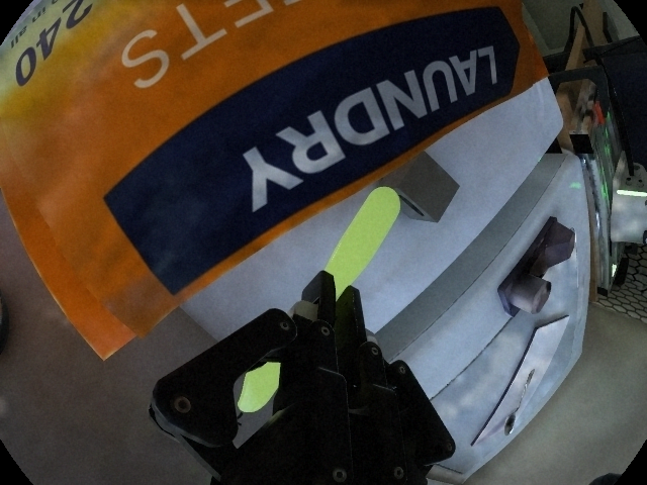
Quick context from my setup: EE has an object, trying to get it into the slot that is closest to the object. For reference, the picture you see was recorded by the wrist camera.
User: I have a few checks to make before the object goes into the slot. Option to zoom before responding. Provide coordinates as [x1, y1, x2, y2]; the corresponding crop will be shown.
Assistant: [290, 100, 500, 310]
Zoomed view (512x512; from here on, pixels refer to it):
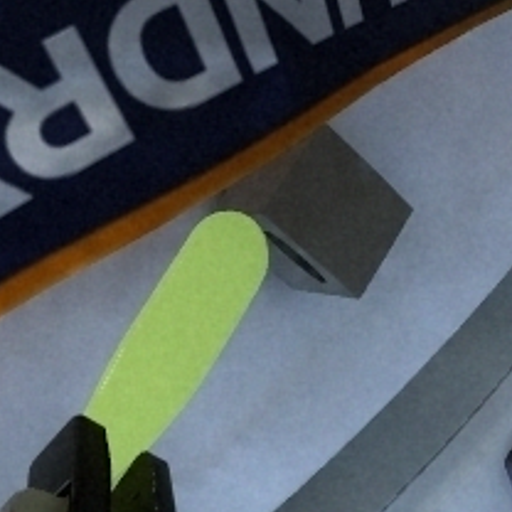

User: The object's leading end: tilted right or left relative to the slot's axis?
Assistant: Left

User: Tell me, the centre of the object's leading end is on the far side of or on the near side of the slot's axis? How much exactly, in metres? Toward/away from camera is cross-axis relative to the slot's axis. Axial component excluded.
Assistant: Hard to tell from this view: somewhere between 0.0170 m to the near side and 0.0070 m to the near side. I'd look again from closer, or from another side.

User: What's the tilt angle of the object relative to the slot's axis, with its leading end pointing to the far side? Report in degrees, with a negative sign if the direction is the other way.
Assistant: 3

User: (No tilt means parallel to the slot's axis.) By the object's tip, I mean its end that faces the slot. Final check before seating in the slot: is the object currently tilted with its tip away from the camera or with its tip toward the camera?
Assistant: It is tilted with its tip 3° away from the camera.
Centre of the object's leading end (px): [251, 219]
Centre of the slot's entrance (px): [295, 257]
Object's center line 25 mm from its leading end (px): [197, 302]
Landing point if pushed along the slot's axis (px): [256, 211]
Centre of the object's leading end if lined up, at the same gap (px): [290, 264]
